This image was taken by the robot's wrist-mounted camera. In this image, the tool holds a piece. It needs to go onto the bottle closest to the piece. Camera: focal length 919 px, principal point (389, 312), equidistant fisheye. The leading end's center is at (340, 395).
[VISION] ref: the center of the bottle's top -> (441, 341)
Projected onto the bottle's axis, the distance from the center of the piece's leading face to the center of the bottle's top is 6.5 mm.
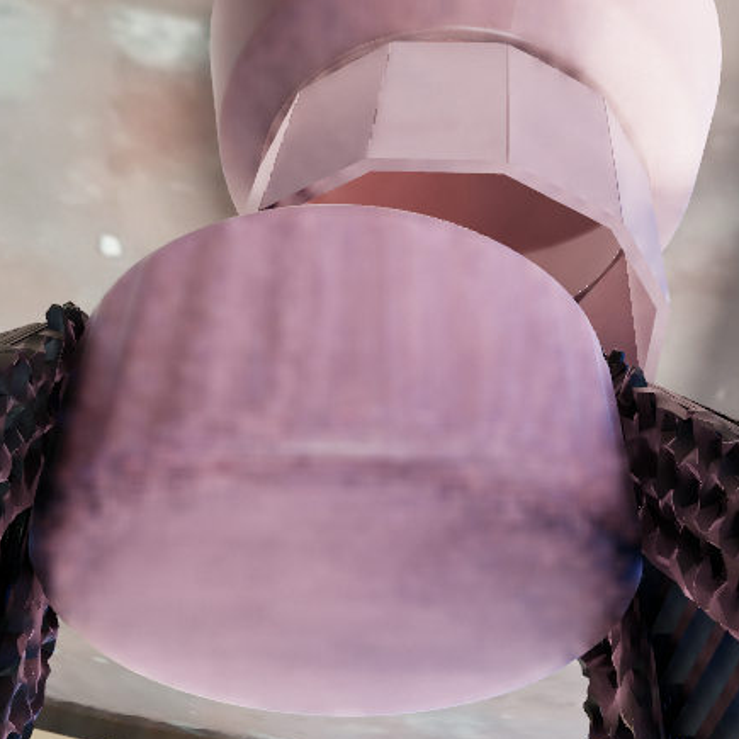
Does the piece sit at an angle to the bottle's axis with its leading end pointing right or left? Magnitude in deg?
Left, 6°

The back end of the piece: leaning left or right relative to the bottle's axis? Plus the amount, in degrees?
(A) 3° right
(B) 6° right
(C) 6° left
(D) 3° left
B

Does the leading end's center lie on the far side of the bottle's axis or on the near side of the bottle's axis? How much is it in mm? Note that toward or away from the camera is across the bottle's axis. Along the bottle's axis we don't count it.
Far side, 3 mm

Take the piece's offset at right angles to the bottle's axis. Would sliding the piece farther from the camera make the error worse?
Yes

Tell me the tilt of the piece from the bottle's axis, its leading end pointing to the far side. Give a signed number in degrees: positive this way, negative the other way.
0

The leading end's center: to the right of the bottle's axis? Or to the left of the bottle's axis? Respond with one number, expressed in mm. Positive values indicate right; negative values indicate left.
-10

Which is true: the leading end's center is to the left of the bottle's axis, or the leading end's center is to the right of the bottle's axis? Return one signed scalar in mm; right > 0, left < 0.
-10

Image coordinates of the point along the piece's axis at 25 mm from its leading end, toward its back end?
(333, 619)

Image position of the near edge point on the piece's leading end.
(356, 193)

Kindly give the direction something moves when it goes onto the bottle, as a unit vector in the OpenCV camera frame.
[0.10, -0.70, 0.70]

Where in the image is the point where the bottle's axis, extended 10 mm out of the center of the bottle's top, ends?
(434, 416)

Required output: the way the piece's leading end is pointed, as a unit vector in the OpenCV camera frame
[-0.01, -0.72, 0.70]

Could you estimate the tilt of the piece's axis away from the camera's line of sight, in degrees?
51°

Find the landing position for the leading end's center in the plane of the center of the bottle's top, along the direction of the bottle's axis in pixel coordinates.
(348, 349)
